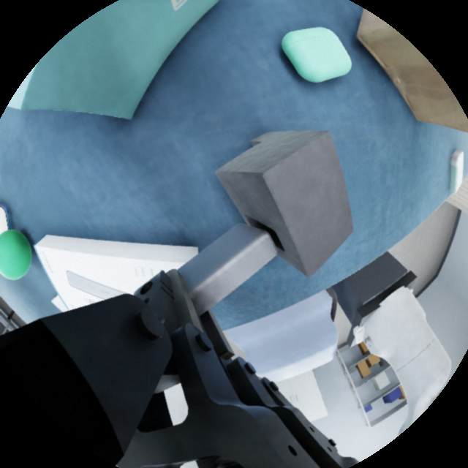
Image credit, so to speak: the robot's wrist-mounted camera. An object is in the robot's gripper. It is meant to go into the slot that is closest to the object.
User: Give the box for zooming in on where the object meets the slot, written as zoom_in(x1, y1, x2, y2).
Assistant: zoom_in(150, 150, 300, 300)
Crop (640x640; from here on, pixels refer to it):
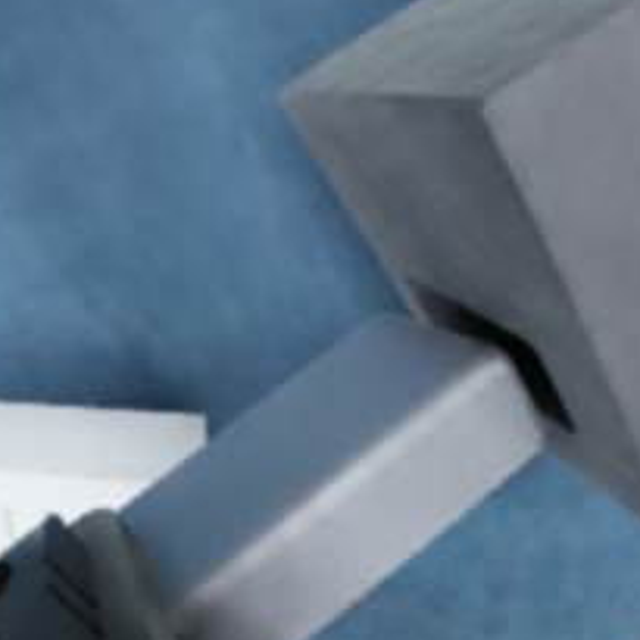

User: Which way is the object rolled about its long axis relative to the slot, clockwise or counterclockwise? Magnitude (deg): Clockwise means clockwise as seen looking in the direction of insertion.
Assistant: 7° counterclockwise

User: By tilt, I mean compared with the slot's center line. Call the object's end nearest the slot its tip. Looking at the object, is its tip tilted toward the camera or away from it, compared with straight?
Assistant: away

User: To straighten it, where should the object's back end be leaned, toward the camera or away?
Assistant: It should be leaned away from the camera.

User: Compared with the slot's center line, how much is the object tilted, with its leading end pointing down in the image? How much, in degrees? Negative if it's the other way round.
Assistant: 0
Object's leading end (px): (463, 364)
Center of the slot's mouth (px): (483, 347)
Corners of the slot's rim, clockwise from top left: (400, 271), (534, 344), (580, 439), (447, 349)
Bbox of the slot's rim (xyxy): [400, 271, 580, 439]
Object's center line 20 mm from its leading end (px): (319, 477)
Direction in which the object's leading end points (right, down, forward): [0.78, -0.59, 0.20]
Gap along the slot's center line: 2.9 mm
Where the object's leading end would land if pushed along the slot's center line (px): (484, 348)
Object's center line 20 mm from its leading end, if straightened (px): (319, 478)
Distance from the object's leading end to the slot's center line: 0.2 mm
